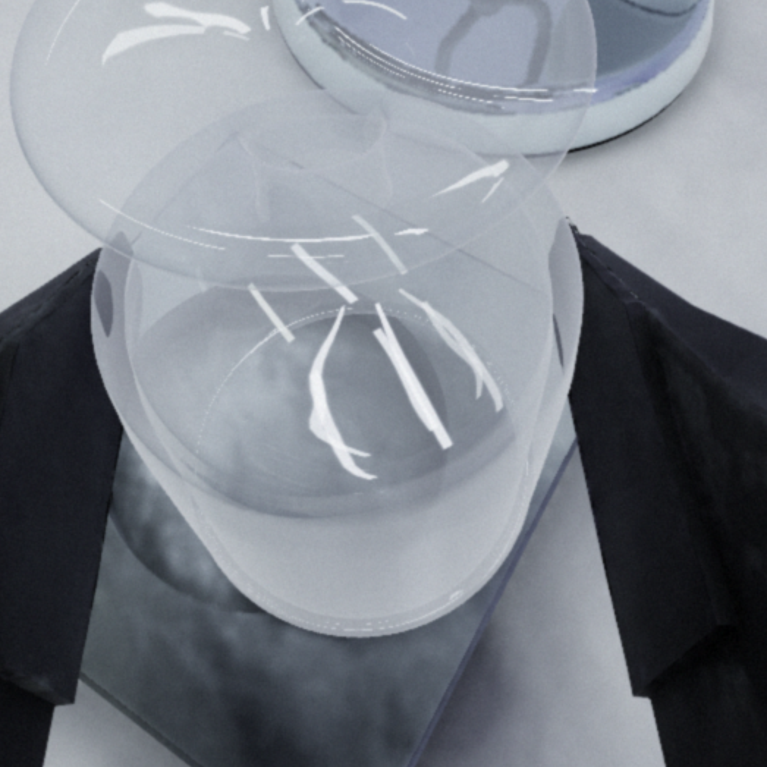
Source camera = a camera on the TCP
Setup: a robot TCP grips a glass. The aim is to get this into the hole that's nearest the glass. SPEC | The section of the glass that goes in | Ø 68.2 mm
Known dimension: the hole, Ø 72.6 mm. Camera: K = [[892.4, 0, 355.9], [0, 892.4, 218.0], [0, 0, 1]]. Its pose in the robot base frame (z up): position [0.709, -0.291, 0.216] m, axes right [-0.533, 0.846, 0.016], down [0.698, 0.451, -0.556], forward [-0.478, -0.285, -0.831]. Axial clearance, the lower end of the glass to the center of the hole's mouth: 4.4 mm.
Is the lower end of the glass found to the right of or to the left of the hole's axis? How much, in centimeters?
Right, 1.71 cm
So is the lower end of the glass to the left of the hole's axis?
No
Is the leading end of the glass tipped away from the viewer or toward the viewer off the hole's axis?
Toward
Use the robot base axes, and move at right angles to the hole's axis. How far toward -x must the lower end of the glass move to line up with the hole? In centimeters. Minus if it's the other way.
-0.34
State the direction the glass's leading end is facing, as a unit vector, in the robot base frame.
[-0.01, 0.07, -1.00]
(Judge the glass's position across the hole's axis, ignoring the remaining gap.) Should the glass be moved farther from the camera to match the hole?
Yes
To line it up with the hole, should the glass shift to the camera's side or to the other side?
the other side
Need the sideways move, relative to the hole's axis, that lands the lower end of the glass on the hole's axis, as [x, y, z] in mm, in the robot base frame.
[3.4, -18.8, 0.0]
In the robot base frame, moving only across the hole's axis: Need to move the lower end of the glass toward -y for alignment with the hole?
Yes
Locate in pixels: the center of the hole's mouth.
(274, 425)
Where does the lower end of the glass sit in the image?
(359, 452)
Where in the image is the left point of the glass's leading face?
(189, 469)
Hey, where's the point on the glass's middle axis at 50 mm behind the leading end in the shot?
(343, 333)
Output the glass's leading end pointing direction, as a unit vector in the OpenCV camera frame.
[0.05, 0.58, 0.81]
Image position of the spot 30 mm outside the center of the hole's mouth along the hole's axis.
(263, 364)
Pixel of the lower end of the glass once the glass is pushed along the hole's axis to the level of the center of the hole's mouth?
(359, 459)
